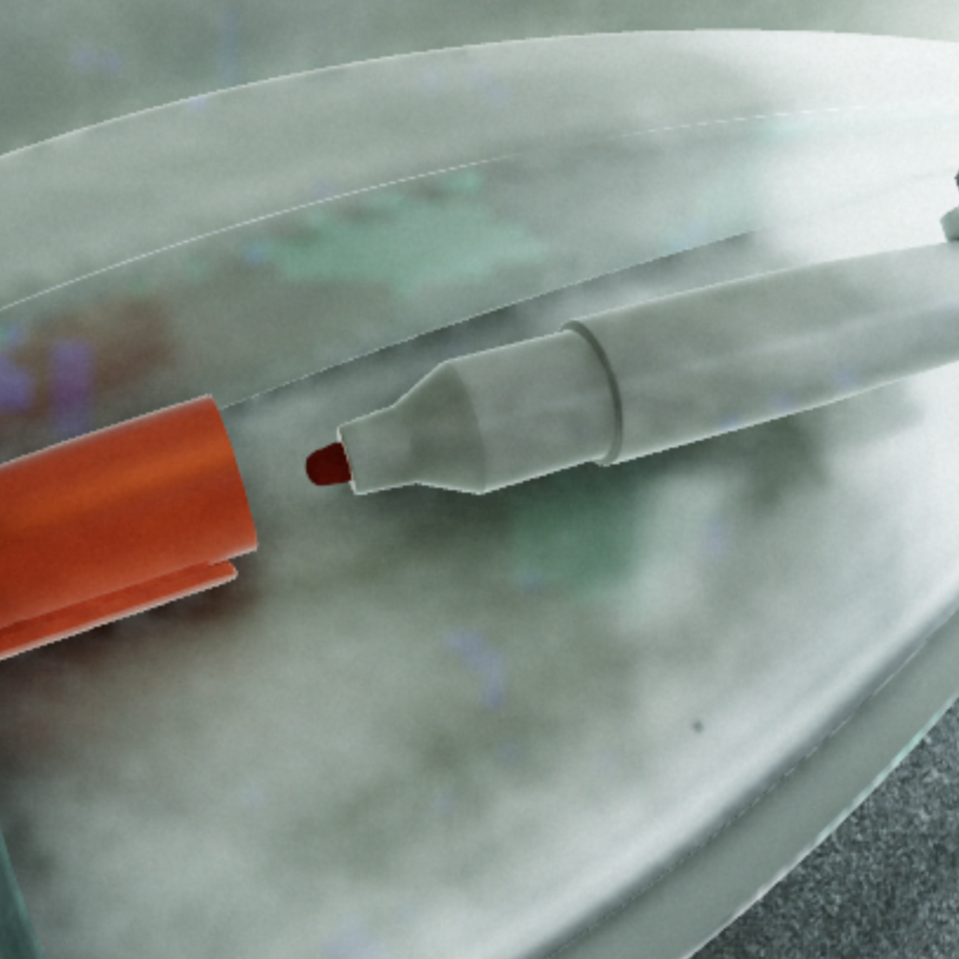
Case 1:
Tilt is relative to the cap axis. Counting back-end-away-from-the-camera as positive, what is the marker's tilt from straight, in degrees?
-7.8 degrees

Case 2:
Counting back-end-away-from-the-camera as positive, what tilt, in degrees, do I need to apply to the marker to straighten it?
7.8 degrees

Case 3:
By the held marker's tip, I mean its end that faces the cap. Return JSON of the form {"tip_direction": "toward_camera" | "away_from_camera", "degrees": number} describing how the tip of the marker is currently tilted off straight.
{"tip_direction": "away_from_camera", "degrees": 7.8}

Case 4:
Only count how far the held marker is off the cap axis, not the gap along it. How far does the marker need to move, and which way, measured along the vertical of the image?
2 mm toward the top

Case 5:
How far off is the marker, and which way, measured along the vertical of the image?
2 mm toward the bottom
